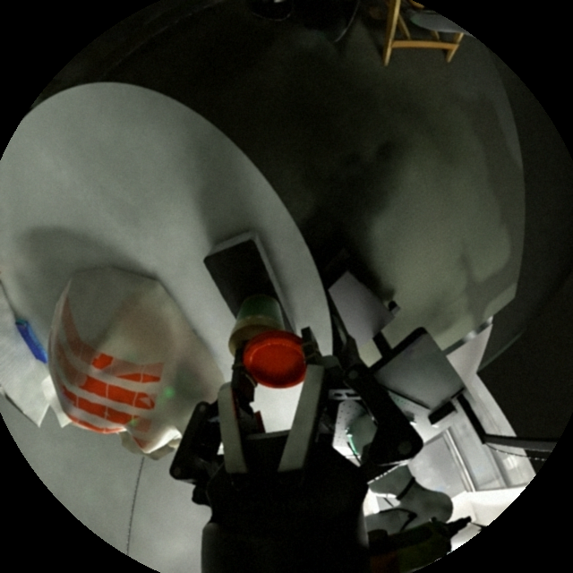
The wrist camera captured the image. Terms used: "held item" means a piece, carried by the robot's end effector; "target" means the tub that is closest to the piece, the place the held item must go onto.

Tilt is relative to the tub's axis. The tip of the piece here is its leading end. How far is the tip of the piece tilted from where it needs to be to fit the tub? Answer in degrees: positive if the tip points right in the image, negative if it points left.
+6°
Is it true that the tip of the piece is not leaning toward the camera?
Yes
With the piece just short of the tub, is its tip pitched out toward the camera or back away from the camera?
Back away from the camera
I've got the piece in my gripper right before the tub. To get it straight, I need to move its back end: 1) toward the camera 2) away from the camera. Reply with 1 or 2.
2
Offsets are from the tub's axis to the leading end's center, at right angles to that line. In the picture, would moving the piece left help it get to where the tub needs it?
Yes
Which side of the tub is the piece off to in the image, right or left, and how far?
Right, 14 mm
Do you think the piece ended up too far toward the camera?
No
